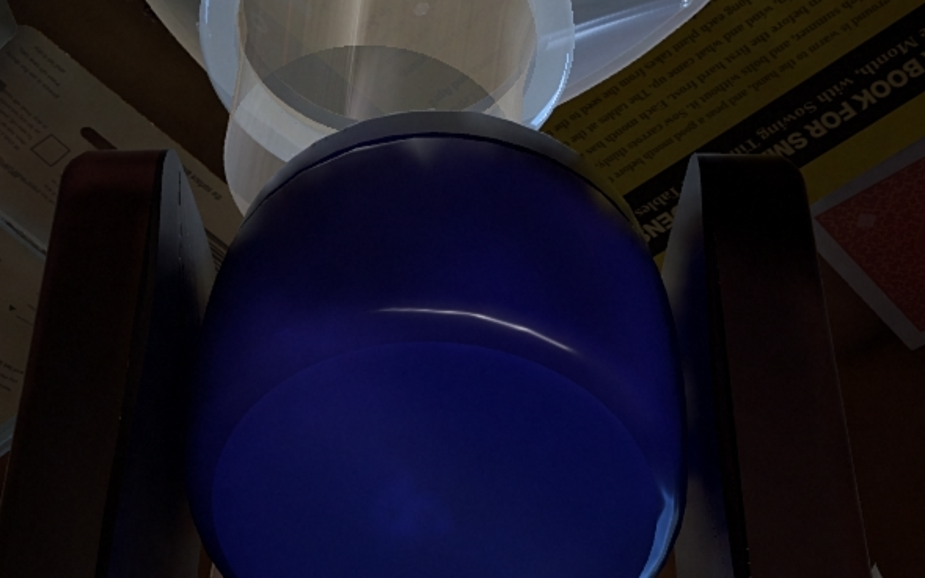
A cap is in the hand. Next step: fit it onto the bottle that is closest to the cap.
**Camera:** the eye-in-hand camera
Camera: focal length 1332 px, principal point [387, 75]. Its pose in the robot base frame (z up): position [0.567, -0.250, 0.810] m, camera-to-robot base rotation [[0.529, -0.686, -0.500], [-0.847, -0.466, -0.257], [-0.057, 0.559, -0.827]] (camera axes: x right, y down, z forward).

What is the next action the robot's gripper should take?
Tilt the cap's tail end 7° further from the camera, pivoting on its leading end. Shift the cap 5.7 mm to the left and 2.2 mm nearer to the camera. Then slide it straight on.
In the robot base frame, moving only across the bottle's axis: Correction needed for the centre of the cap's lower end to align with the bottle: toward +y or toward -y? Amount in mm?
6.0 mm +y
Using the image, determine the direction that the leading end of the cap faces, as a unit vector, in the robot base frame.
[-0.10, -0.06, -0.99]
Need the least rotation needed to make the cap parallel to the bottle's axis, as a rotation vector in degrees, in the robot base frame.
[4, -6, 0]
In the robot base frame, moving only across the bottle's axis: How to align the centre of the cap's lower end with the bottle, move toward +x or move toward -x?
-x
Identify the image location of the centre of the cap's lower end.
[440, 287]
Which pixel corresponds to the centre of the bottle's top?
[371, 170]
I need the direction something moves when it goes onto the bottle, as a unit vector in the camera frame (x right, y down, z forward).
[0.06, -0.56, 0.83]
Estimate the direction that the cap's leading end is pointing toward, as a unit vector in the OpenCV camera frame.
[0.05, -0.45, 0.89]
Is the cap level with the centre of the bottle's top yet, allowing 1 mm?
no
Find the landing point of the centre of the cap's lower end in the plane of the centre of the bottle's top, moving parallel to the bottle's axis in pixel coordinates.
[443, 198]
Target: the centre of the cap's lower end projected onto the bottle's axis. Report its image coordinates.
[362, 258]
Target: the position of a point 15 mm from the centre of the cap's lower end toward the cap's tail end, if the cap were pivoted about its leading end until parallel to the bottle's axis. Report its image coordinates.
[434, 453]
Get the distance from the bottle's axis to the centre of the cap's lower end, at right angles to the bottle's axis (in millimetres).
6.1
